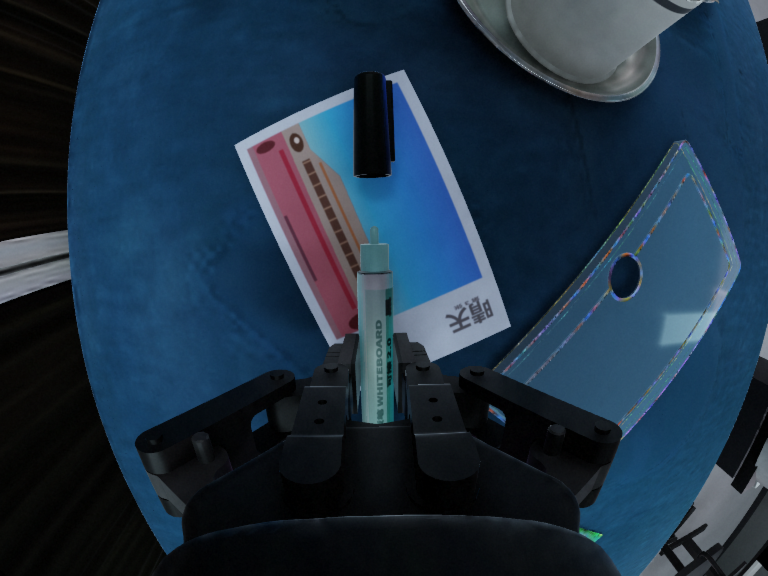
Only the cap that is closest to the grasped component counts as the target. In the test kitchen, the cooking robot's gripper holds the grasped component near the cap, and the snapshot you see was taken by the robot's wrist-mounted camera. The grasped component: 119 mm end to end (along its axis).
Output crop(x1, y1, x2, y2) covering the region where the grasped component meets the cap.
crop(260, 160, 470, 370)
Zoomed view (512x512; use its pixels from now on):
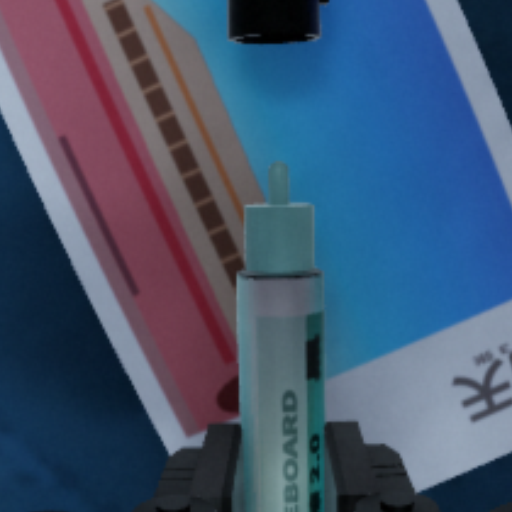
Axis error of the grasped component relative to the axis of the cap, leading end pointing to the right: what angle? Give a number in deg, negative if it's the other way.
1
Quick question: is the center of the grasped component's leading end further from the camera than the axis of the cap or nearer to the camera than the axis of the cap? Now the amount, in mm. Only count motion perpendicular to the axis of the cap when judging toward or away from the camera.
Can't tell exactly from this view: probably between 0.0 mm and 16.0 mm further. A closer look or another angle would help.
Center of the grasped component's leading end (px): [278, 161]
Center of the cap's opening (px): [274, 39]
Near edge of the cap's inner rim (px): [274, 34]
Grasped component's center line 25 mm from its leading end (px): [280, 299]
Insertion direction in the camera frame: [-0.03, -0.98, -0.21]
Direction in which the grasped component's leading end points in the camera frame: [-0.01, -0.98, -0.18]
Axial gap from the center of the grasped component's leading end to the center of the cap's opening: 21.6 mm
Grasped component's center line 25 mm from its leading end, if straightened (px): [283, 298]
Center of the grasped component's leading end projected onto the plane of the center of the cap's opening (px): [274, 40]
